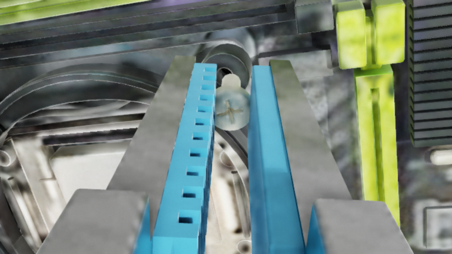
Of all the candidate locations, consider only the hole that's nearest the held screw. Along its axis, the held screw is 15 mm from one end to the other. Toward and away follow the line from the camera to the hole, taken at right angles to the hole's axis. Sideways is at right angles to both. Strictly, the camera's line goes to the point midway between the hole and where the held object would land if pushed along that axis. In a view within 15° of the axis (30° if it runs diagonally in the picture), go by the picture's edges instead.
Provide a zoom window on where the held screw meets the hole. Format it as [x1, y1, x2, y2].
[190, 0, 310, 120]
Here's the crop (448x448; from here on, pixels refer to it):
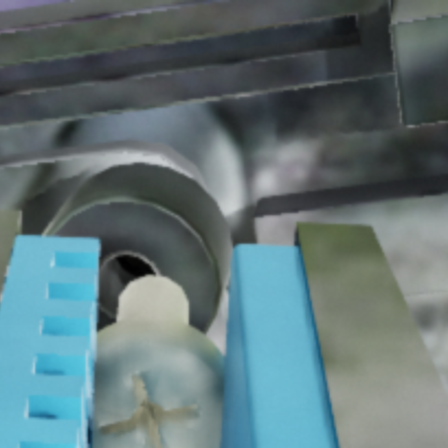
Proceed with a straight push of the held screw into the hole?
Not yet. Swing the held screw's back end 7 deg left and 3 deg farther from the camera, pivoting on its leading end. Shift the held screw 2 mm left and 5 mm farther from the camera. Then guide it straight in.
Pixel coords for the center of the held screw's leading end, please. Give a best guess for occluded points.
(153, 306)
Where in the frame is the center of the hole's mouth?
(127, 286)
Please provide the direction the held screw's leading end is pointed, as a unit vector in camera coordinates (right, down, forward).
[0.02, -0.44, 0.90]
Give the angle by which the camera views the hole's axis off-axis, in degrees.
23 deg
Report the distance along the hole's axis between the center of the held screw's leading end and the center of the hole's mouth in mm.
12 mm
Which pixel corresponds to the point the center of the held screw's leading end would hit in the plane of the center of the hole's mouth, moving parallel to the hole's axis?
(182, 234)
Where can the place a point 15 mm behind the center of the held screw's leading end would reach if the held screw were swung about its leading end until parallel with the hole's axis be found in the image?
(107, 418)
